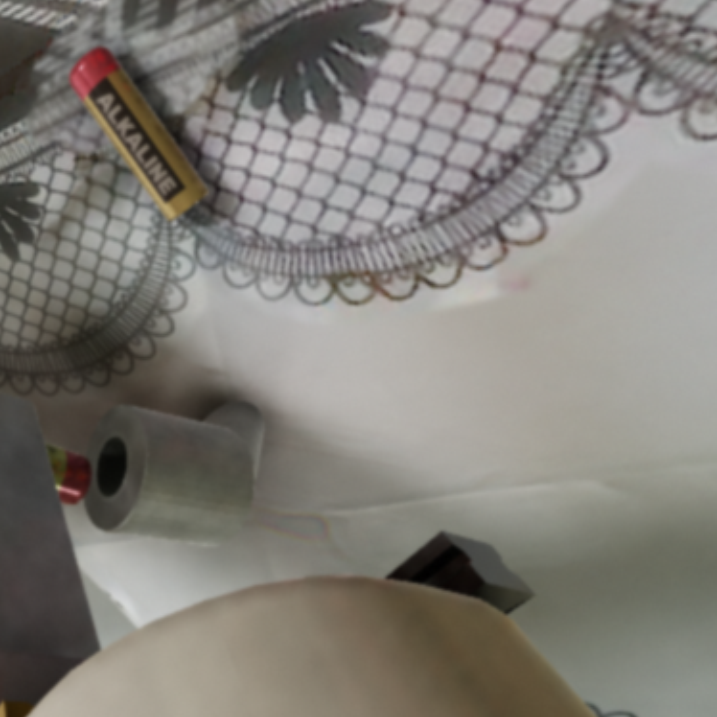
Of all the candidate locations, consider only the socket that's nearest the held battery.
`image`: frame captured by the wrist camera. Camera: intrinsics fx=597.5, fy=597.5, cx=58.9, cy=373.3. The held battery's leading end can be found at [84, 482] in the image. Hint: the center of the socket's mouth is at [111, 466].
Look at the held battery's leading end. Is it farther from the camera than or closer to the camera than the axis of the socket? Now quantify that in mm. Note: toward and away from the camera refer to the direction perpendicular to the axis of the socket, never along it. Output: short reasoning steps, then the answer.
Leading end at [84, 482], socket at [111, 466]
Gap along the axis ≈ 6.8 mm
Pushed straight in, it lands at [106, 486]
Its miss has a component of 1.2 px farther from the camera
Scale that way ≈ 1.78 px/mm
Offset = 1.2 / 1.78 = 0.7 mm
Answer: Farther, 0.7 mm
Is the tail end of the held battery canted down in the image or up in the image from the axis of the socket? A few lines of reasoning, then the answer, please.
Leading end at [84, 482]
10 mm back along its center line: [51, 472]
If it were straight, that would be at [50, 476]
The difference has a component of 4.0 px up in the image
At about 3.88 px/mm, that's 4.0 / 3.88 = 1.0 mm
Its tail end leans asin(1.0 / 10) = 6° that way, so its leading end points down in the image
Answer: Up
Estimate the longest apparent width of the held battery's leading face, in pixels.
45 px
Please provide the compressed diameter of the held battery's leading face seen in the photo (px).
20 px
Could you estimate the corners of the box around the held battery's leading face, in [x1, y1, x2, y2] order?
[73, 460, 96, 504]
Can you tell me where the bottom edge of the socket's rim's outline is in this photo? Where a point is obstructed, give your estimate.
[106, 496]
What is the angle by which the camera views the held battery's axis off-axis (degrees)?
64°
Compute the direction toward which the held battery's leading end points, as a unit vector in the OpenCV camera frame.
[0.88, 0.32, 0.35]
